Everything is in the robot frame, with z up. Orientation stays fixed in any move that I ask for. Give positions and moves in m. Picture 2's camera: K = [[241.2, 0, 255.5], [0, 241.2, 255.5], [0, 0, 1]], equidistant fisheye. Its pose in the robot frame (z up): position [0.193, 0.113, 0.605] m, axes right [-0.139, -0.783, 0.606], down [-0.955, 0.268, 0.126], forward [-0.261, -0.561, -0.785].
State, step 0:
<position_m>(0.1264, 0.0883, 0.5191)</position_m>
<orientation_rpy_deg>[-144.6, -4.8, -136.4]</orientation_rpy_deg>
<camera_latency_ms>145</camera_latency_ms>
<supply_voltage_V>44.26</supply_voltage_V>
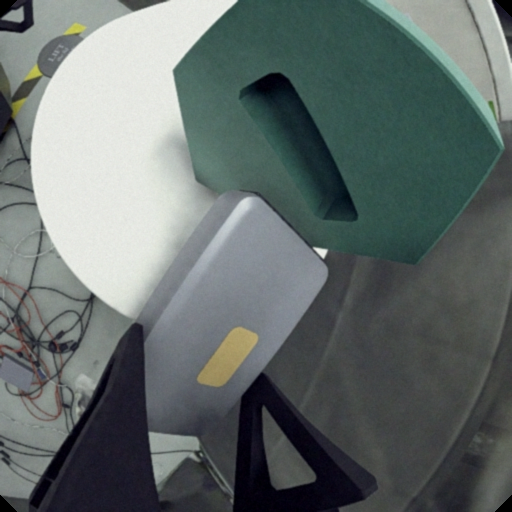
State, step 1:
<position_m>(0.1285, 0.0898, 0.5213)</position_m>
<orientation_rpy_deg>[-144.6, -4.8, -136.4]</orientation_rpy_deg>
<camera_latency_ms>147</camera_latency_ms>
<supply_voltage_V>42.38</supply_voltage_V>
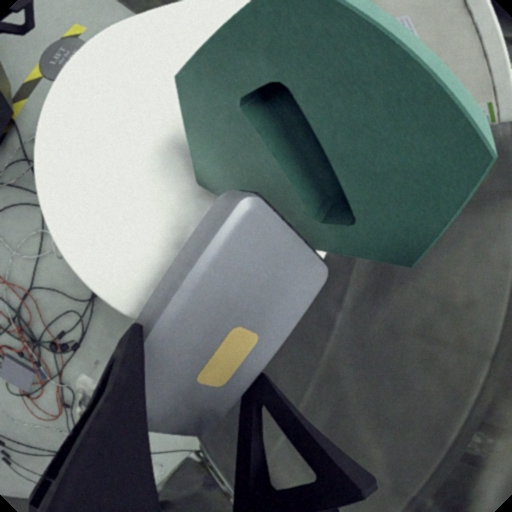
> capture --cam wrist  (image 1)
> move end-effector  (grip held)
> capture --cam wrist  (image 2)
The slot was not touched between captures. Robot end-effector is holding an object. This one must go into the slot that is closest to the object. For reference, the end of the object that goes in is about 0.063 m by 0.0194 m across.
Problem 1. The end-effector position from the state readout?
(0.1285, 0.0898, 0.5213)
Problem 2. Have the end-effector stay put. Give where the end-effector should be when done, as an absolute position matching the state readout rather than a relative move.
(0.1285, 0.0898, 0.5213)
